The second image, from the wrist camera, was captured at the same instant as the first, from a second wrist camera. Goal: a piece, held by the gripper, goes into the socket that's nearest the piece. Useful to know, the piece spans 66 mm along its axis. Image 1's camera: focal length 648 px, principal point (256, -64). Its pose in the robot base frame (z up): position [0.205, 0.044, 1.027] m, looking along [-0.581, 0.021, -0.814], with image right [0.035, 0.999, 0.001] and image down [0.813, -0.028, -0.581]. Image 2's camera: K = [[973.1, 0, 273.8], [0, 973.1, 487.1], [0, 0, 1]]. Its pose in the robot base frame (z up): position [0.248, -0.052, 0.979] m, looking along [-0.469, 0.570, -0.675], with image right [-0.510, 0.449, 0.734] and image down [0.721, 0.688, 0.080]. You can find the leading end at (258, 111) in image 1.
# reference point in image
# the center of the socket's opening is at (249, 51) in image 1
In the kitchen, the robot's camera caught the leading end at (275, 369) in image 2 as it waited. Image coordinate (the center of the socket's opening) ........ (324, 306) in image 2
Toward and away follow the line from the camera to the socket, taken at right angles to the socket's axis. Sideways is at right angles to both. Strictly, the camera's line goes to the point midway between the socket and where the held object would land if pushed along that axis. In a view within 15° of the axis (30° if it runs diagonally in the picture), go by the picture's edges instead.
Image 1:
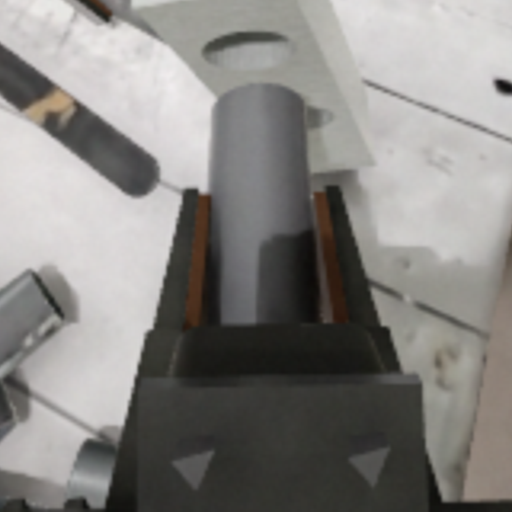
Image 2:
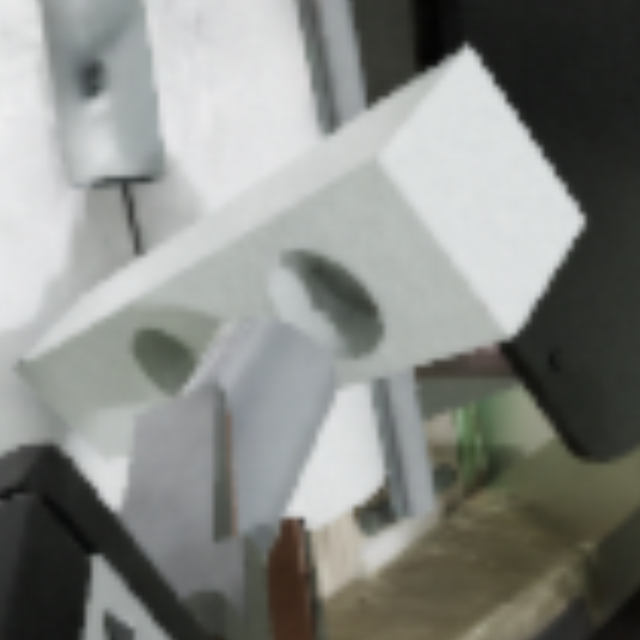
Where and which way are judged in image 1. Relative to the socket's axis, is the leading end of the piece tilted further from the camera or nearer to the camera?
further

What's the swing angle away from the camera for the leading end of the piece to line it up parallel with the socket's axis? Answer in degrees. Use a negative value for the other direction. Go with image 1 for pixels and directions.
-15

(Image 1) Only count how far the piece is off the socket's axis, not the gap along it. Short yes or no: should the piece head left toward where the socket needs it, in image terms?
Yes

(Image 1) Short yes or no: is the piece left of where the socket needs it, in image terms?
No

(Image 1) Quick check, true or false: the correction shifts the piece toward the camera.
True

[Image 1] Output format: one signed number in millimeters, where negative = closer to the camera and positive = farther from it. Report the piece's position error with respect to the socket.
3.6
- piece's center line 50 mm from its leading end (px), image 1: (264, 288)
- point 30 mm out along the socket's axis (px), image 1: (252, 149)
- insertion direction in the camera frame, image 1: [-0.04, -0.81, 0.58]
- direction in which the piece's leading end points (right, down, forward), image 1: [-0.02, -0.63, 0.78]
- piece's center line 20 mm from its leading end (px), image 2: (244, 434)
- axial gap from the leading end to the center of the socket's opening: 17.6 mm
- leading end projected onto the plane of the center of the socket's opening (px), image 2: (316, 315)
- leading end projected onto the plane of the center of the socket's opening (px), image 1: (256, 56)
